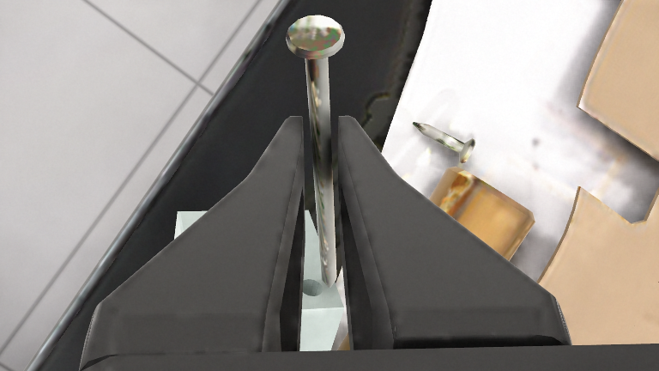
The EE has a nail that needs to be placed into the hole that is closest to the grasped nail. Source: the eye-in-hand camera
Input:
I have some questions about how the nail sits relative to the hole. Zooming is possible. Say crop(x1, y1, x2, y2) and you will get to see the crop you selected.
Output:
crop(270, 190, 410, 330)
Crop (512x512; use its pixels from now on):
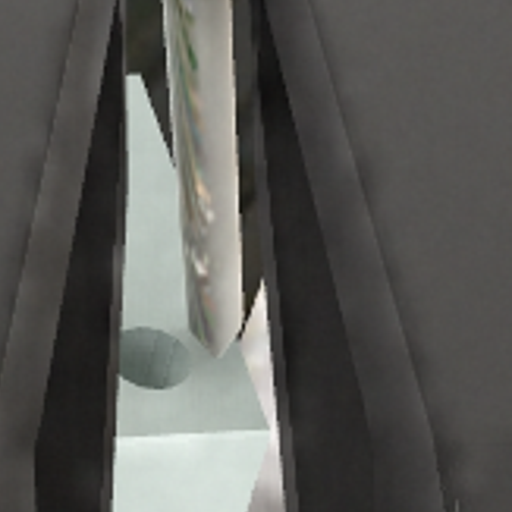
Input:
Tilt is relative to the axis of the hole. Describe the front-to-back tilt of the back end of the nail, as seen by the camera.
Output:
Leaning toward the camera
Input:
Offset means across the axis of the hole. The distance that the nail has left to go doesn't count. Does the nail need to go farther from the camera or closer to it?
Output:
Closer to the camera, by 2 mm.
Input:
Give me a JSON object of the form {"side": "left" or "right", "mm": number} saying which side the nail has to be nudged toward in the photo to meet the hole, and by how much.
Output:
{"side": "left", "mm": 4}
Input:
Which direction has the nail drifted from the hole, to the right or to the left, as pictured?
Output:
It has drifted to the right.
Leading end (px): x=216, y=353
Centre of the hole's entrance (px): x=150, y=357
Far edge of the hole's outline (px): x=158, y=329
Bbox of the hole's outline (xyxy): [107, 326, 192, 389]
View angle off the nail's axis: 29 deg
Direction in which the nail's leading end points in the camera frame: [0.03, 0.60, 0.80]
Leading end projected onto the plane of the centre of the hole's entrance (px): x=215, y=359
